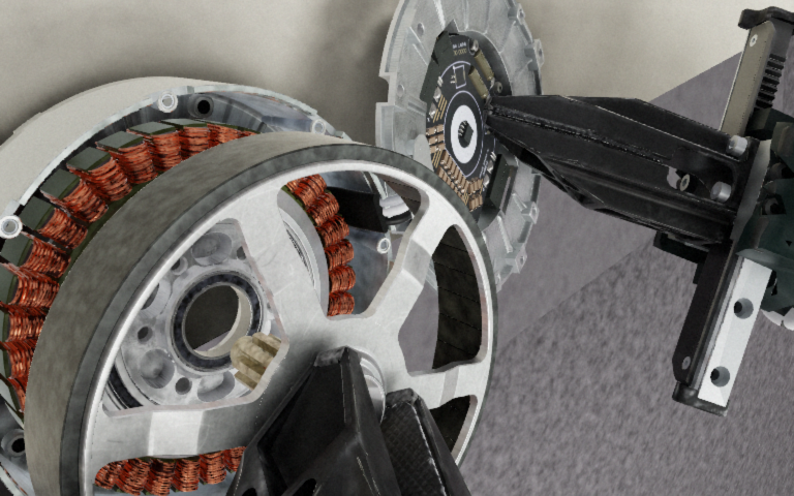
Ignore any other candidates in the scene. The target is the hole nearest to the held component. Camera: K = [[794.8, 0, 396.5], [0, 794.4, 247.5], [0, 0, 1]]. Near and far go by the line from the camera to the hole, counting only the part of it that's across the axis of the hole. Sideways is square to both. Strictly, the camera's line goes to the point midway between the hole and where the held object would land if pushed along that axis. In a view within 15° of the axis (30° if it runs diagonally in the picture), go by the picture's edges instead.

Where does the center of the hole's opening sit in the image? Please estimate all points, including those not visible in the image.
(218, 321)
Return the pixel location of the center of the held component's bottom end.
(244, 351)
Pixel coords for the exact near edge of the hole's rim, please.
(191, 305)
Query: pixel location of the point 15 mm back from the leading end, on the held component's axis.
(289, 379)
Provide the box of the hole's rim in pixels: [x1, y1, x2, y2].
[185, 285, 250, 357]
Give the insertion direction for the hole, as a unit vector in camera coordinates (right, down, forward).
[-0.67, -0.21, 0.71]
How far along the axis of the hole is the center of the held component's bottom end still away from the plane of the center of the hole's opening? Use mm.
14 mm
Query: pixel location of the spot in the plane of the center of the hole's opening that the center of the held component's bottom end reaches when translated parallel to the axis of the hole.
(206, 329)
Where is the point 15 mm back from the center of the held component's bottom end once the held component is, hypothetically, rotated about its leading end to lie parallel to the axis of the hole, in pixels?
(290, 377)
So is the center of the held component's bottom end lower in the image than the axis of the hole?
yes
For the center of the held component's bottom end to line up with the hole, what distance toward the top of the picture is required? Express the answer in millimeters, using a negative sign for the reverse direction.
3
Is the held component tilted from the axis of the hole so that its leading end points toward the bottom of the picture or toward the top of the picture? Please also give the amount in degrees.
up, 1 degree
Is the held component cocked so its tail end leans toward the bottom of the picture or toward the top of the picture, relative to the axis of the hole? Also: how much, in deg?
down, 1 degree
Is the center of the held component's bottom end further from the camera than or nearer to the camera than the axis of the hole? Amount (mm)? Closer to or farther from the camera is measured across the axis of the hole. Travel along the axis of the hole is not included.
nearer, 2 mm
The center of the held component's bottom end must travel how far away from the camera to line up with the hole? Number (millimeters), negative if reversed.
2
